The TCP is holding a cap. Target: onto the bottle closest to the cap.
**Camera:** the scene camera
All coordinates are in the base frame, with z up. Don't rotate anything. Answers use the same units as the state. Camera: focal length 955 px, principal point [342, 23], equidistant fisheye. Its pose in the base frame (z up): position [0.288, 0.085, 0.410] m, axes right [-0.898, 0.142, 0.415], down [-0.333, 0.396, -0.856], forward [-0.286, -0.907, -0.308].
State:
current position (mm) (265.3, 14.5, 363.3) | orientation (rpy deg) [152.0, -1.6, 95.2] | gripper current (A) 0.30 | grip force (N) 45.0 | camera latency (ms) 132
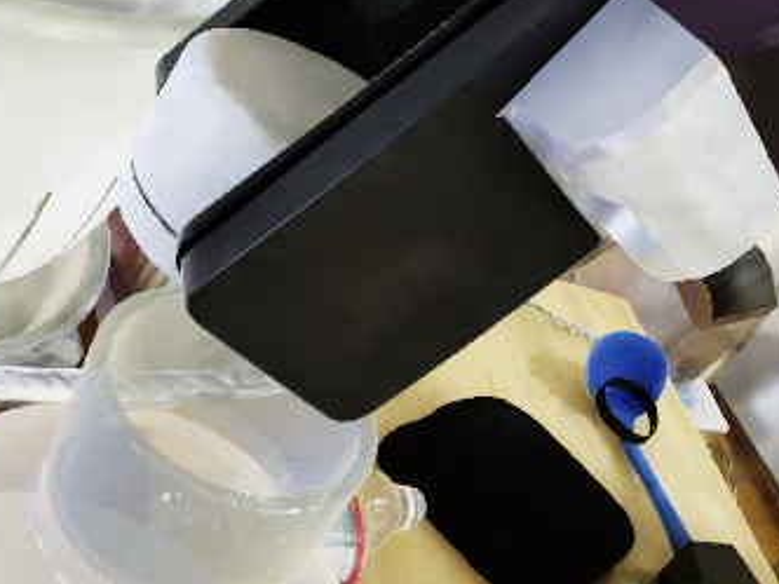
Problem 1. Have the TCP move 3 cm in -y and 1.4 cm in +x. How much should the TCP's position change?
(14.0, -30.0, 0.0)
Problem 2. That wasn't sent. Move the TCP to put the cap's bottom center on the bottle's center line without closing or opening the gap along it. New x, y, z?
(264.3, 27.9, 363.3)
